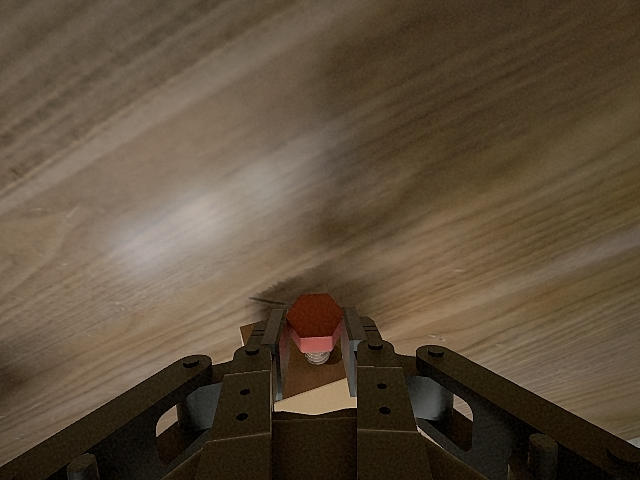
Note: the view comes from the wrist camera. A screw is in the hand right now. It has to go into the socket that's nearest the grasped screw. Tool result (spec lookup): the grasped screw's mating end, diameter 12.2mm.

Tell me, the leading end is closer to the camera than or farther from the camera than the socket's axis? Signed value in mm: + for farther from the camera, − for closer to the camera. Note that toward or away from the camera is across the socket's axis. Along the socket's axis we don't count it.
-2.8
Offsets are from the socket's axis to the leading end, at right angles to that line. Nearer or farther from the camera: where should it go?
farther
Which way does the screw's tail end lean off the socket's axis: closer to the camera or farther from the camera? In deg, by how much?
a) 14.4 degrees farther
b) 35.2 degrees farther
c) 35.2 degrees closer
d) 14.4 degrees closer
d
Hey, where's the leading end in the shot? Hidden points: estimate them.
[317, 353]
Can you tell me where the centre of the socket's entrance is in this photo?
[330, 354]
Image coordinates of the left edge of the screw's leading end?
[305, 354]
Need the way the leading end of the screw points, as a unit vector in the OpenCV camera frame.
[0.03, 0.72, 0.69]
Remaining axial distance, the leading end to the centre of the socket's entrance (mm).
3.8 mm
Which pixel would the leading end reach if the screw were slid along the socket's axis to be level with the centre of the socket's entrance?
[317, 359]
